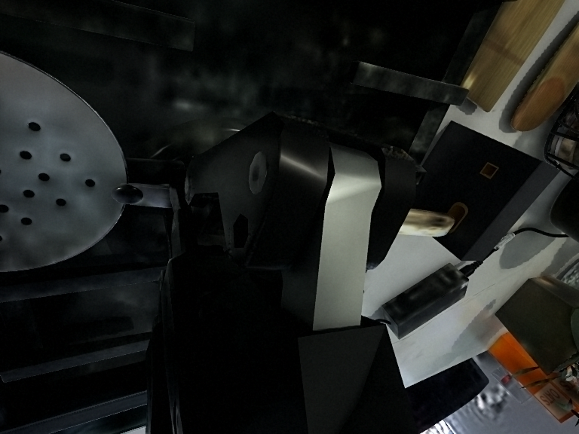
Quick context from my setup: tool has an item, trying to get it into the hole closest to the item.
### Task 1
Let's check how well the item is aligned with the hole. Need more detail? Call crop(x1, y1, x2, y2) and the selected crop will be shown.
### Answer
crop(390, 170, 490, 270)
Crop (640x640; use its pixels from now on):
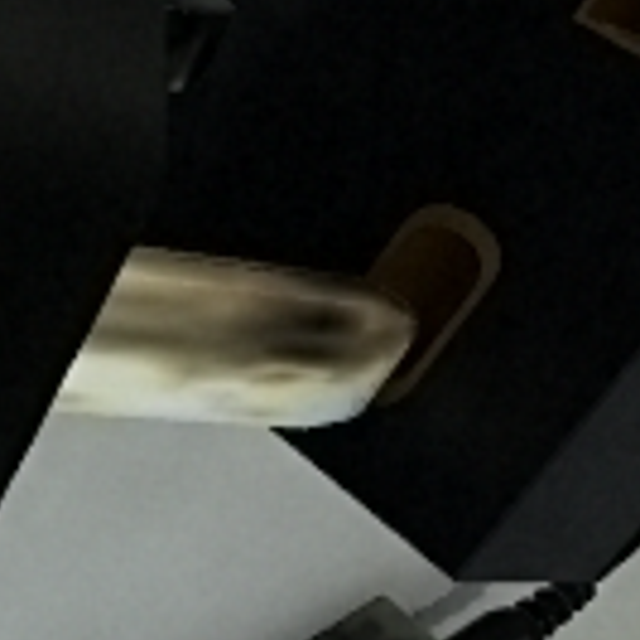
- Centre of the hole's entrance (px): [407, 305]
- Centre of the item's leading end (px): [373, 357]
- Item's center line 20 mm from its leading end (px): [270, 345]
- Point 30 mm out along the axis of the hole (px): [267, 283]
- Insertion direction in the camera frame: [0.82, 0.08, 0.57]
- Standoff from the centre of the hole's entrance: 1.0 mm
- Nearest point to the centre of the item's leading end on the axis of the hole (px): [402, 304]
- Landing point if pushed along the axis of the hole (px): [377, 358]

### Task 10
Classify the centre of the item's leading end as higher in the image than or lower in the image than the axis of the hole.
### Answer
Lower

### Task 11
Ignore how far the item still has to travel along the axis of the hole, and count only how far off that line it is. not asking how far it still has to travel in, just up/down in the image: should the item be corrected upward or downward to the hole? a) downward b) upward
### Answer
b

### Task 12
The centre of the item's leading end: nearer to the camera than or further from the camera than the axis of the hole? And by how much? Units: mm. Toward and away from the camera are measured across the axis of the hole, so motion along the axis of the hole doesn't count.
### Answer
2.5 mm further

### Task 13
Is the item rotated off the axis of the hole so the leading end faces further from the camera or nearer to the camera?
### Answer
Nearer

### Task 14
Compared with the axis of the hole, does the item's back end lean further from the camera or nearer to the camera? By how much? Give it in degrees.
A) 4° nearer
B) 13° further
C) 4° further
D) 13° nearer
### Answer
C
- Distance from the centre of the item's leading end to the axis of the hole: 7.2 mm
